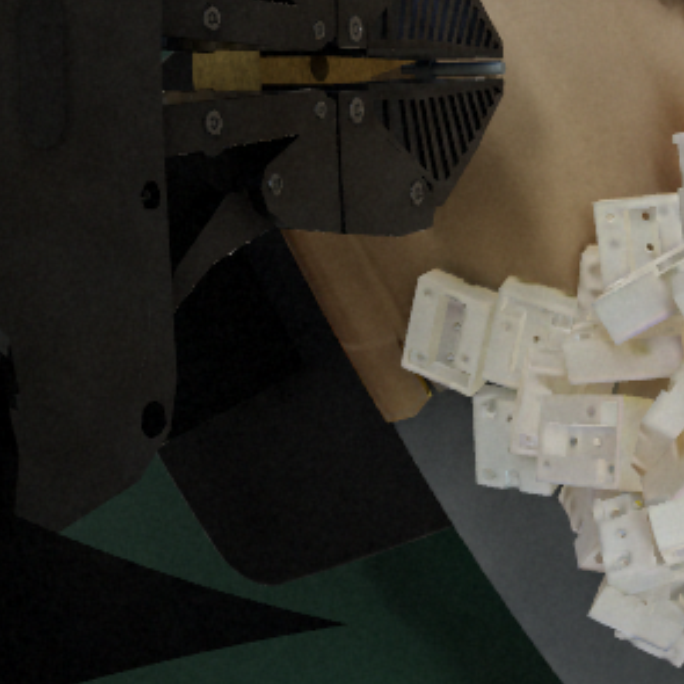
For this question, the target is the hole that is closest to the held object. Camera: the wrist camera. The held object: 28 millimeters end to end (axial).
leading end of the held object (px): (402, 69)
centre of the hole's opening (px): (319, 65)
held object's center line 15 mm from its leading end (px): (454, 69)
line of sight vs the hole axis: 55°
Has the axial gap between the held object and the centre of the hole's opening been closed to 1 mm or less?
no
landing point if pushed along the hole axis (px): (317, 80)
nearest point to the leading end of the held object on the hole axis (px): (404, 53)
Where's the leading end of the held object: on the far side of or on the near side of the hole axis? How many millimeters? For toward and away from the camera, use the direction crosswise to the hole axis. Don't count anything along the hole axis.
near side, 1.9 mm
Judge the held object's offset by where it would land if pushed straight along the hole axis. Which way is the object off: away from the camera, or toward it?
toward
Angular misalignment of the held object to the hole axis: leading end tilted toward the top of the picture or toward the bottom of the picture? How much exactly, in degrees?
up, 6°
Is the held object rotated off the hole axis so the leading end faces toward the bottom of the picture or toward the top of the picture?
up
